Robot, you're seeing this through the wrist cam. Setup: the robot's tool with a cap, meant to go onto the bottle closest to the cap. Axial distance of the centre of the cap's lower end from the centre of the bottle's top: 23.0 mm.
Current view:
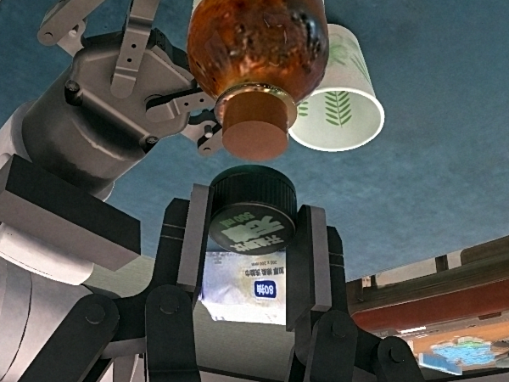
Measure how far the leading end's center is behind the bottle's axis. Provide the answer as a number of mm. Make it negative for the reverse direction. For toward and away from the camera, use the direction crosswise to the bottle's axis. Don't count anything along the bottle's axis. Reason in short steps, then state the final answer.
Leading end at (252, 194), bottle at (254, 142)
Gap along the axis ≈ 23.0 mm
Pushed straight on, it lands at (255, 142)
Its miss has a component of 0.1 px away from the viewer
Scale that way ≈ 1.6 px/mm
Offset = 0.1 / 1.6 = 0.1 mm
So: 0.1

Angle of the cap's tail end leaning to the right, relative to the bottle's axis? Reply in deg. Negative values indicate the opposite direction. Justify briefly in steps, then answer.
Leading end at (252, 194)
10 mm back along its center line: (251, 217)
If it were straight, that would be at (250, 220)
The difference has a component of 0.4 px to the right
At about 2.96 px/mm, that's 0.4 / 2.96 = 0.1 mm
Its tail end leans asin(0.1 / 10) = 1° that way, so its leading end points to the left
So: 1

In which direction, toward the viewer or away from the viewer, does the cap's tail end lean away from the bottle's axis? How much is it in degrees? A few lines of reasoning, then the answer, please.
If it were straight, the cap would be seen about 60° from end-on
It's seen about 49° from end-on
Its tail end leans 60 - 49 = 11° toward the viewer, so its leading end points away from the viewer
So: toward, 11°
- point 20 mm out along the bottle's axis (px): (252, 187)
